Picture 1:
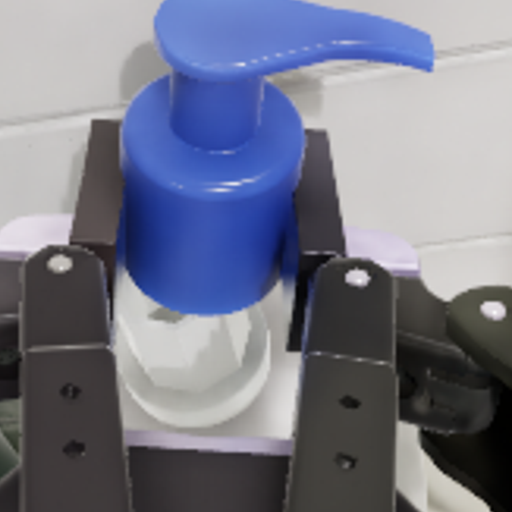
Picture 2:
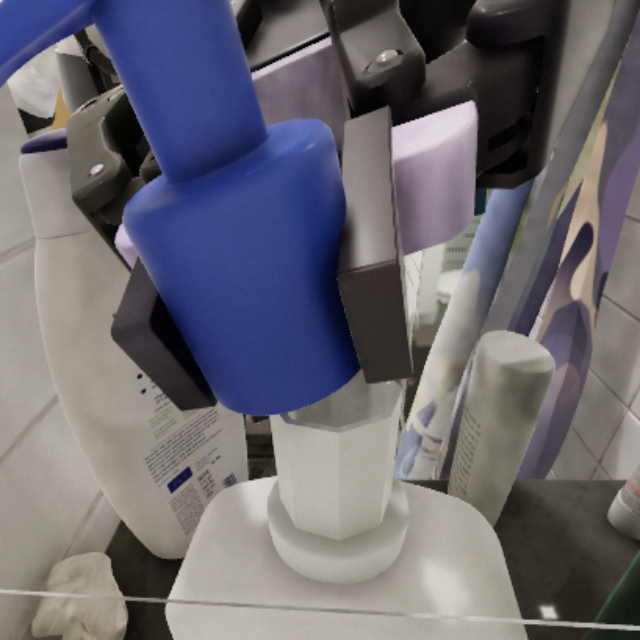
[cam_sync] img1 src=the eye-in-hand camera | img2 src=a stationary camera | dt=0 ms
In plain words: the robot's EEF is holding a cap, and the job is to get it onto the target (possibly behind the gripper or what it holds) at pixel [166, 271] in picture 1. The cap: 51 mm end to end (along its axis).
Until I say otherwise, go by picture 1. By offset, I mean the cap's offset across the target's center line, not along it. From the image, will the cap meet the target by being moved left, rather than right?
Yes
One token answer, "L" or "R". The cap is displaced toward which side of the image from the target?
R
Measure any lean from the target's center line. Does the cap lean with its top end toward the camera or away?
away
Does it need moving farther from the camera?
Yes.
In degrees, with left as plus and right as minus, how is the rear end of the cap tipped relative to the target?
-13°
